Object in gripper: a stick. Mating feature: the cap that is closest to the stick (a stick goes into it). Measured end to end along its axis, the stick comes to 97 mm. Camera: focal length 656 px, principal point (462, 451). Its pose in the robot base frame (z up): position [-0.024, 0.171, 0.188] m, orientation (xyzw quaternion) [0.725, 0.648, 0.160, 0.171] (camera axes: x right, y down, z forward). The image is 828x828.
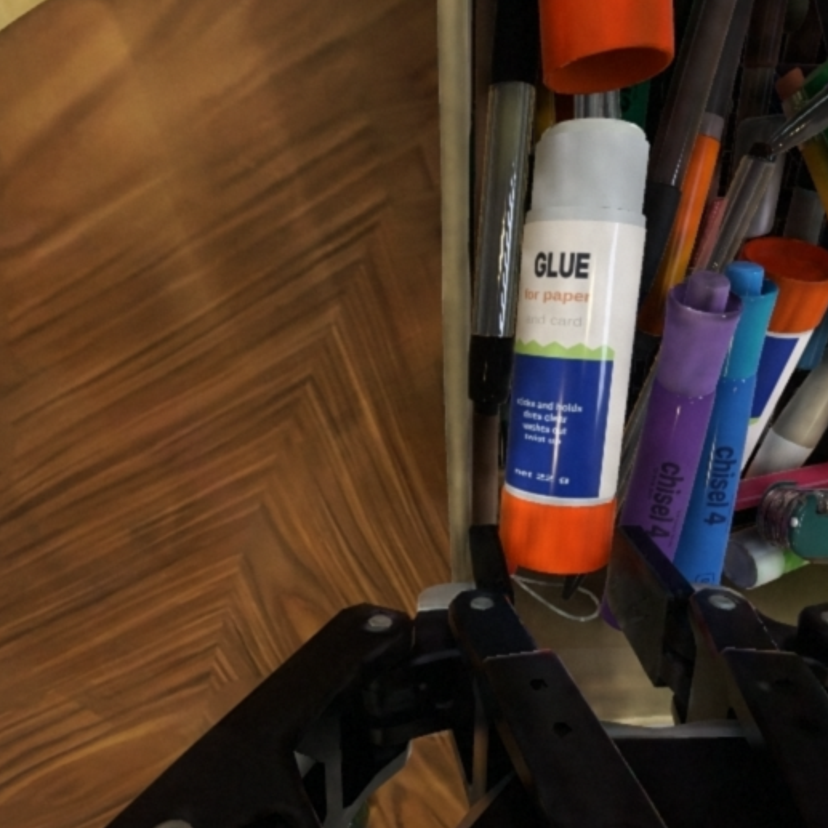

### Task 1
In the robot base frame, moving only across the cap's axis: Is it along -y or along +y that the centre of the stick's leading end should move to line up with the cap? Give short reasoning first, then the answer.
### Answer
Move right ≈ 3.8 mm, along [-0.06, 0.98, 0.19]
Move farther from the camera ≈ 3.4 mm, along [0.27, 0.20, -0.94]
y: 3.8 × 0.98 + 3.4 × 0.2 = 4.4 mm
Answer: +y

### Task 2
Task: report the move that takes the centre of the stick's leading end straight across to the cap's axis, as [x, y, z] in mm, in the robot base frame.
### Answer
[0.7, 4.5, -2.5]

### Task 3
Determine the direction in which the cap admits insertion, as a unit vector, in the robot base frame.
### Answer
[-0.96, 0.00, -0.28]

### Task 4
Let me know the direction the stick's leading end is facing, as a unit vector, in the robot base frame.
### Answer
[-0.94, 0.16, -0.29]

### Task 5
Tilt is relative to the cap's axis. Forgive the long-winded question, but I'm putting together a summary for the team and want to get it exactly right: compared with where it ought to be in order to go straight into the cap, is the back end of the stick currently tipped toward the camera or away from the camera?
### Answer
Toward

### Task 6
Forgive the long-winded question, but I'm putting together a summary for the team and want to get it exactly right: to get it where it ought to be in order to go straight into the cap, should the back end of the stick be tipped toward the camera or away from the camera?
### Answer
Away

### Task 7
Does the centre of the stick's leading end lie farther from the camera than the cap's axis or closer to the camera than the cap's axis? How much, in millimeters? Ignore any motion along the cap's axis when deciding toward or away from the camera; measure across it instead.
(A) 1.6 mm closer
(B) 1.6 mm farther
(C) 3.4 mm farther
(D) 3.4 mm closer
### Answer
D

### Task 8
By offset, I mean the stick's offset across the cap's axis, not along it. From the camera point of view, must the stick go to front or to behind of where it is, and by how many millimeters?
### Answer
To behind, 3.4 mm

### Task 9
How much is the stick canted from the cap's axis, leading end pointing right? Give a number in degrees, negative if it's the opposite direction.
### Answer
+9
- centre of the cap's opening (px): (607, 72)
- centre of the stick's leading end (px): (593, 132)
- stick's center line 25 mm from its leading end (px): (583, 252)
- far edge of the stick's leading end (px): (594, 147)
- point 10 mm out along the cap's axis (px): (610, 121)
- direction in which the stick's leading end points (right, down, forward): [0.05, -0.98, -0.17]
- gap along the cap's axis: 12.4 mm
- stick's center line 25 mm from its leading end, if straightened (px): (601, 251)
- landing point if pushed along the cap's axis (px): (588, 70)
